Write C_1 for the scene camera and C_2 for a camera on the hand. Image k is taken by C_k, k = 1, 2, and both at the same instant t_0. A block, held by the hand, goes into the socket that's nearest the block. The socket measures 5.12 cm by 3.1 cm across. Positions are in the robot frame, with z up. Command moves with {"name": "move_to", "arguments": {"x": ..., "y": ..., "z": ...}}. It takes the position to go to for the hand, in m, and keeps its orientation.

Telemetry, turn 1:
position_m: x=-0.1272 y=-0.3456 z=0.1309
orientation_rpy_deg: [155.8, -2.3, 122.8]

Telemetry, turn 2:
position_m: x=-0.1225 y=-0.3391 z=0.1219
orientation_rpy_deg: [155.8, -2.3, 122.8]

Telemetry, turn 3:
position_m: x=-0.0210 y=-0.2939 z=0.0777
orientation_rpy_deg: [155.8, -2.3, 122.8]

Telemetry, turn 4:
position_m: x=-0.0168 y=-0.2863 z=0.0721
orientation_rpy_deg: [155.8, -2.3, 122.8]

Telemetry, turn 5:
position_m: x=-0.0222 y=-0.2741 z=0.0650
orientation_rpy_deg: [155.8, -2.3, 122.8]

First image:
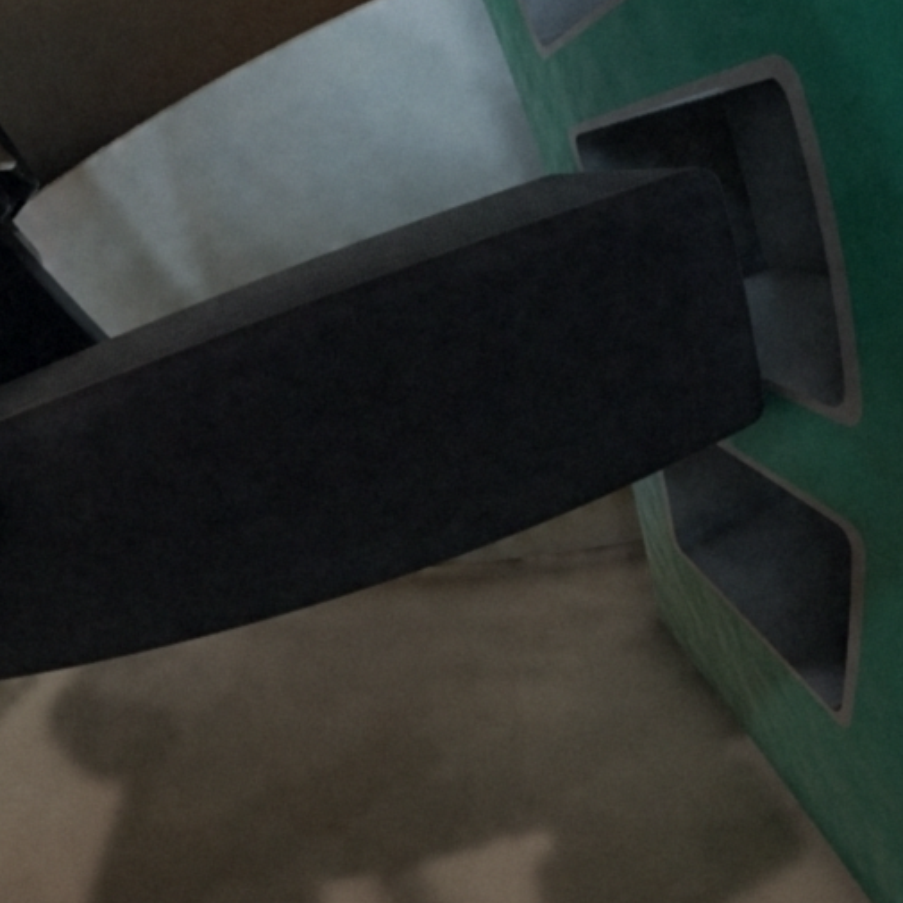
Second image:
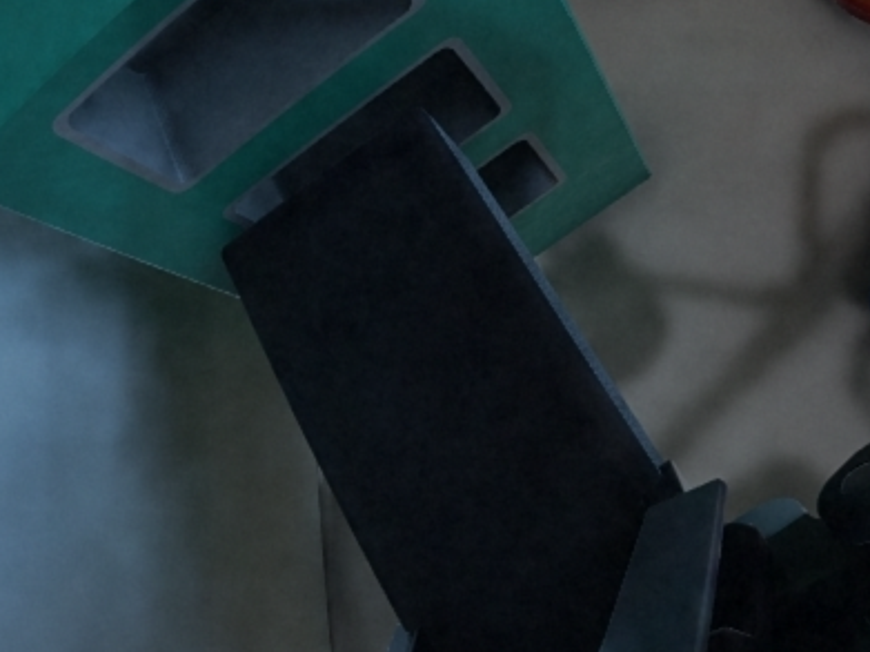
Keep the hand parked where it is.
{"name": "move_to", "arguments": {"x": -0.0222, "y": -0.2741, "z": 0.0650}}
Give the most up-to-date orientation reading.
[155.8, -2.3, 122.8]
